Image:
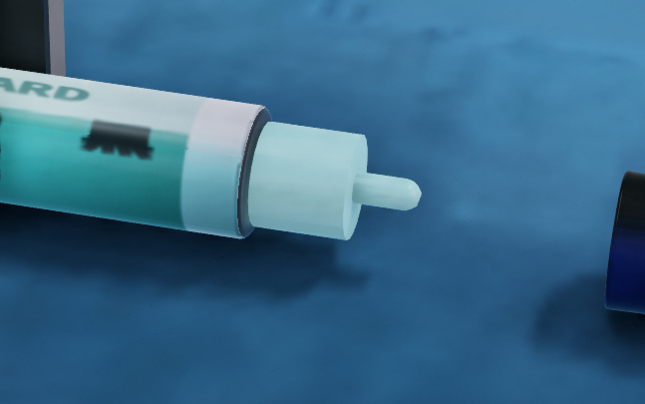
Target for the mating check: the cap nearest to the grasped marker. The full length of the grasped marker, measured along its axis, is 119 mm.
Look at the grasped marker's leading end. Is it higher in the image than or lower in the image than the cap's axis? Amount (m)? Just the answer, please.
0.001 m higher
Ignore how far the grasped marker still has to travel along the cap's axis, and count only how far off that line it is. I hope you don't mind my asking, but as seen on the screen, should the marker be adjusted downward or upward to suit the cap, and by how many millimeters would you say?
Downward, 1 mm
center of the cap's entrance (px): (615, 239)
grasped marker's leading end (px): (420, 197)
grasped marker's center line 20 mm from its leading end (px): (255, 172)
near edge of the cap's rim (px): (612, 238)
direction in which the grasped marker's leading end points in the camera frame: [0.99, 0.14, -0.09]
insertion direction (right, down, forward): [0.99, 0.14, -0.09]
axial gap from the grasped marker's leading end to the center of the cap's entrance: 0.023 m
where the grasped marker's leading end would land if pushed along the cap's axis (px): (617, 226)
